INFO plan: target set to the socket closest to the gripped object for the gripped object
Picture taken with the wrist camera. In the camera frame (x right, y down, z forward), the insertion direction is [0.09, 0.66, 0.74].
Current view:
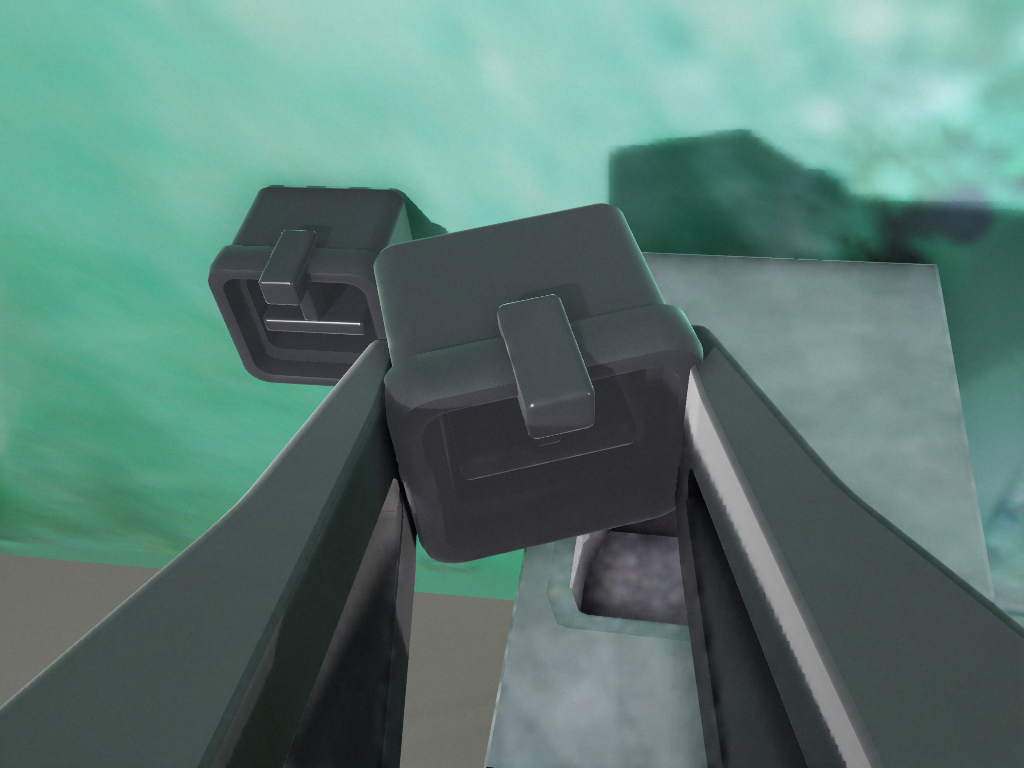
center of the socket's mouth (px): [699, 543]
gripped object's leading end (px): [537, 463]
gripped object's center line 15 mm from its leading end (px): [530, 380]
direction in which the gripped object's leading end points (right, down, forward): [0.07, 0.65, 0.75]
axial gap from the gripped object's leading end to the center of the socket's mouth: 21.8 mm
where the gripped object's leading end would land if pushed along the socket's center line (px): [548, 561]

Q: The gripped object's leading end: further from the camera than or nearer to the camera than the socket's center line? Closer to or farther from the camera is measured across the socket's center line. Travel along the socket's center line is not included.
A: nearer

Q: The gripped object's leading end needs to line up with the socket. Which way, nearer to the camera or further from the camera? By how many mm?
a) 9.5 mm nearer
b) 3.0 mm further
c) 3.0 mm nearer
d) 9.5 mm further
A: b

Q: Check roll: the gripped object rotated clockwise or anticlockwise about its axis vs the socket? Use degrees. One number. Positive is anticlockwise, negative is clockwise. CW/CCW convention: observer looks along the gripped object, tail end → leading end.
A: +22

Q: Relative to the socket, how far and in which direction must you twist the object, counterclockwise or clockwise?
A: Twist it 22° clockwise.

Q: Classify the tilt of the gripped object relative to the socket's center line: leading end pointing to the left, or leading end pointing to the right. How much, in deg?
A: 1° left

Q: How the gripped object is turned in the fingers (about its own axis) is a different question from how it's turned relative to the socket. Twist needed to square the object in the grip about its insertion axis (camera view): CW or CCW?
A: CW

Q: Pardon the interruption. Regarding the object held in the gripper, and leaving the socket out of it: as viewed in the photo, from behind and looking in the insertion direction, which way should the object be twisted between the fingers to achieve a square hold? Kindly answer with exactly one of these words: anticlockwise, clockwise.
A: clockwise

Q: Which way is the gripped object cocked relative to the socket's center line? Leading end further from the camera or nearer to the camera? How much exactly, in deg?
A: 1° further

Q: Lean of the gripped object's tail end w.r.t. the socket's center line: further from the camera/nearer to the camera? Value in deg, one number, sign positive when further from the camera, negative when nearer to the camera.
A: -1
